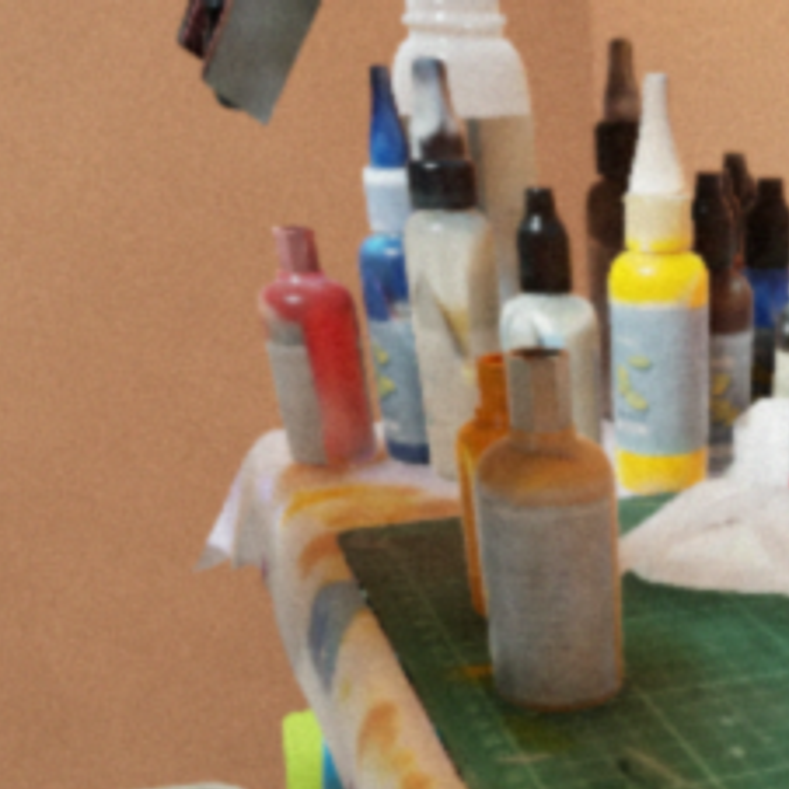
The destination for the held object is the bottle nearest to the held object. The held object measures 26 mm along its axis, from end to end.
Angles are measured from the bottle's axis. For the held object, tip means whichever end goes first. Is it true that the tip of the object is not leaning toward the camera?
Yes
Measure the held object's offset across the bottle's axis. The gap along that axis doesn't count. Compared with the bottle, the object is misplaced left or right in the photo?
Left
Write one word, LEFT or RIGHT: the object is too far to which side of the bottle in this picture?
LEFT
